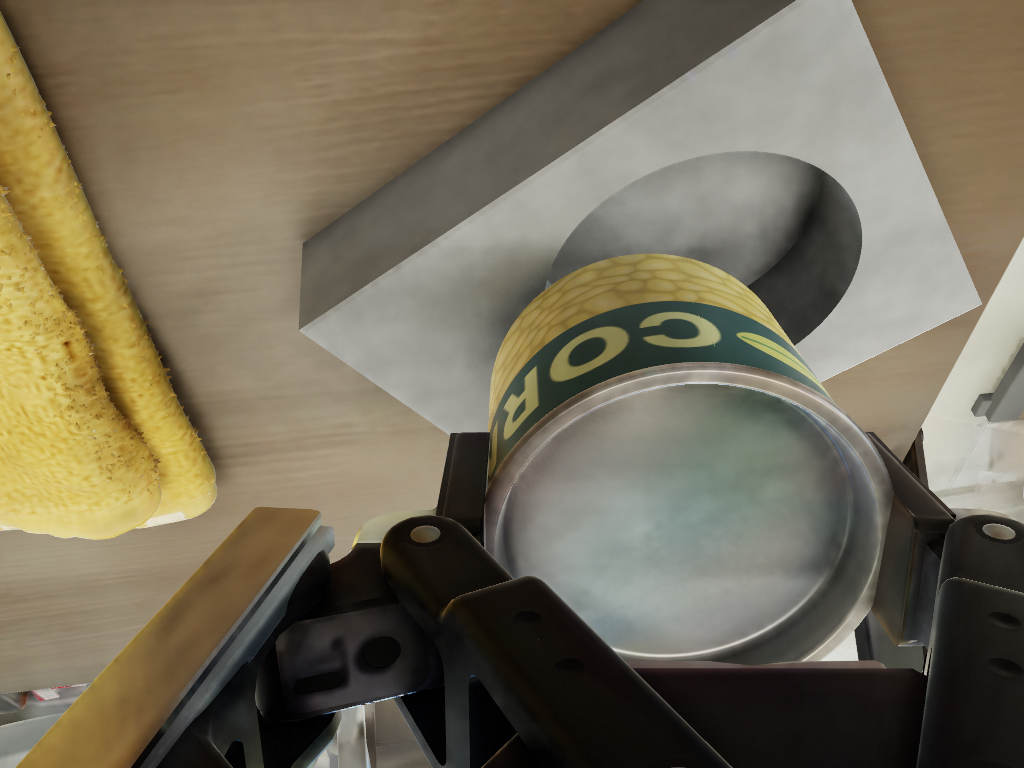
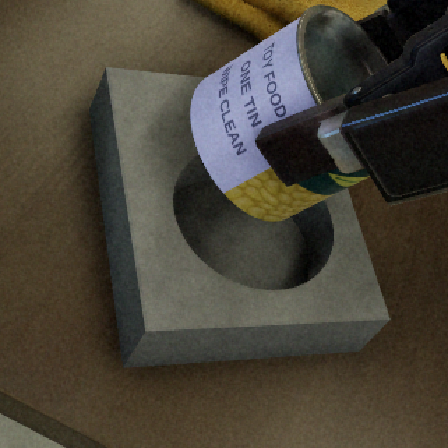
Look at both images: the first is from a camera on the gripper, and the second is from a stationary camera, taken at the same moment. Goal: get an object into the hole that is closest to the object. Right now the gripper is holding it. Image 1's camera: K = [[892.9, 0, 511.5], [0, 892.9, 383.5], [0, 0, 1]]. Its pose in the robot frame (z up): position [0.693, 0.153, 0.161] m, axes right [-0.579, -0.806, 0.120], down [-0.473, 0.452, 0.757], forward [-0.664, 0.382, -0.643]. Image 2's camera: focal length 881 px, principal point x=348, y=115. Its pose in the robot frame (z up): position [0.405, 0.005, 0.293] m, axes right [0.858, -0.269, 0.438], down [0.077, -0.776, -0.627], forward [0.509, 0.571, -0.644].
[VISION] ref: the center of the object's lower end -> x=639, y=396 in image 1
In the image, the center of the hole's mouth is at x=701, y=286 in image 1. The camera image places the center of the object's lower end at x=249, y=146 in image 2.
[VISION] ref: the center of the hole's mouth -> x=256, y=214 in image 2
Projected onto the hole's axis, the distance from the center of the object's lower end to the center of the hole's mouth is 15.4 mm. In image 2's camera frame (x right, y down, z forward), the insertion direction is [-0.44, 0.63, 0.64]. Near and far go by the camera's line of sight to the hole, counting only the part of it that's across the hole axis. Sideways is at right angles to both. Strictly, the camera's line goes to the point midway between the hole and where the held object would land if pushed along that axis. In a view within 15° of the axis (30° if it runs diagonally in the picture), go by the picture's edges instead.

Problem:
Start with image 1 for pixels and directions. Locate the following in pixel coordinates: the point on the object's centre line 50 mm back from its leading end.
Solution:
x=678, y=534
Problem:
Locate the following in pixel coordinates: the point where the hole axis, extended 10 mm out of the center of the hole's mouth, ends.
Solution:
x=714, y=319
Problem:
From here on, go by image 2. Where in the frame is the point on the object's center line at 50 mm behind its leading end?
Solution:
x=347, y=90
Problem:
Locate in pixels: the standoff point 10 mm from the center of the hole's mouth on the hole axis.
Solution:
x=265, y=199
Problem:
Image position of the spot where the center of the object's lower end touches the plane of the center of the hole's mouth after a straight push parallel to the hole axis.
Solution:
x=235, y=169
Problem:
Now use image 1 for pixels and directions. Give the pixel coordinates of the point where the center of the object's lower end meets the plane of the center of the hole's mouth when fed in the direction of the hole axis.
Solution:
x=625, y=344
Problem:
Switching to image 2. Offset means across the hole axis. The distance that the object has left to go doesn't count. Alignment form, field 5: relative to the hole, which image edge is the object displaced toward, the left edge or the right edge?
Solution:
Left edge
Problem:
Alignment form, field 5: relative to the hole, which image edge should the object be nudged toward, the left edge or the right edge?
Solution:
Right edge
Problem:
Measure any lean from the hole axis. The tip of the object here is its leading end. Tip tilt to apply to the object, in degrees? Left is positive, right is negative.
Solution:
-23.4°
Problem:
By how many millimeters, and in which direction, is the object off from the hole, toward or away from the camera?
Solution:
14.4 mm away from the camera
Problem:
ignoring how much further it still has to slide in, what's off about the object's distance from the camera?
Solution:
it's too far
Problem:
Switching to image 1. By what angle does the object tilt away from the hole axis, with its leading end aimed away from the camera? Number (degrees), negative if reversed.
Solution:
24.6
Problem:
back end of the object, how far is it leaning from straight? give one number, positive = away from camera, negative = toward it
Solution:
-24.6°
